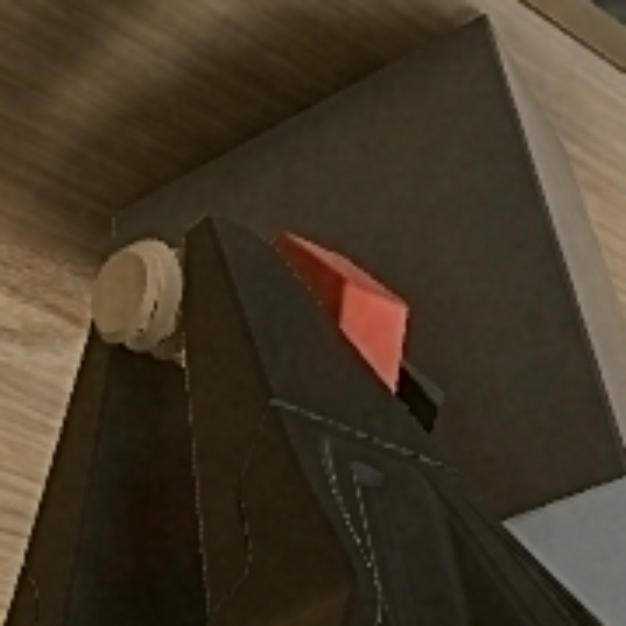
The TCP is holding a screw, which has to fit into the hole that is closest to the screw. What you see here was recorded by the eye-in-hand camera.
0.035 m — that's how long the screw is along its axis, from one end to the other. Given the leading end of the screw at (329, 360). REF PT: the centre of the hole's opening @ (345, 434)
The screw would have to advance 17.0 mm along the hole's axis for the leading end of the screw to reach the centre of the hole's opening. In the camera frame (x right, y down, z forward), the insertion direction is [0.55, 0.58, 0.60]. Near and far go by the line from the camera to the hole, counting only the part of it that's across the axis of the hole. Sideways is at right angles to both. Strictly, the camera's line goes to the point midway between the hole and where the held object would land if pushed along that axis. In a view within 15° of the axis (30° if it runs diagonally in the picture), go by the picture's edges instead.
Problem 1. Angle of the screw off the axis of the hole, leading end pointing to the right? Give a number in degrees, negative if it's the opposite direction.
20
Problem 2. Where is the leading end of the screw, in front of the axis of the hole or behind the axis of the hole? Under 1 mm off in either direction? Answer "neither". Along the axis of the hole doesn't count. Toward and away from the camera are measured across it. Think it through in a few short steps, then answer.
Leading end at (329, 360), hole at (345, 434)
Gap along the axis ≈ 17.0 mm
Pushed straight in, it lands at (391, 428)
Its miss has a component of 26.3 px toward the viewer
Scale that way ≈ 5.2 px/mm
Offset = 26.3 / 5.2 = 5.1 mm
Answer: in front
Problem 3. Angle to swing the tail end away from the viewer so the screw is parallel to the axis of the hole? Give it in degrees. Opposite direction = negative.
8
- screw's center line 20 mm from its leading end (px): (218, 321)
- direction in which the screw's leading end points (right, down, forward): [0.71, 0.25, 0.66]
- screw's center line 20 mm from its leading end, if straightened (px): (245, 267)
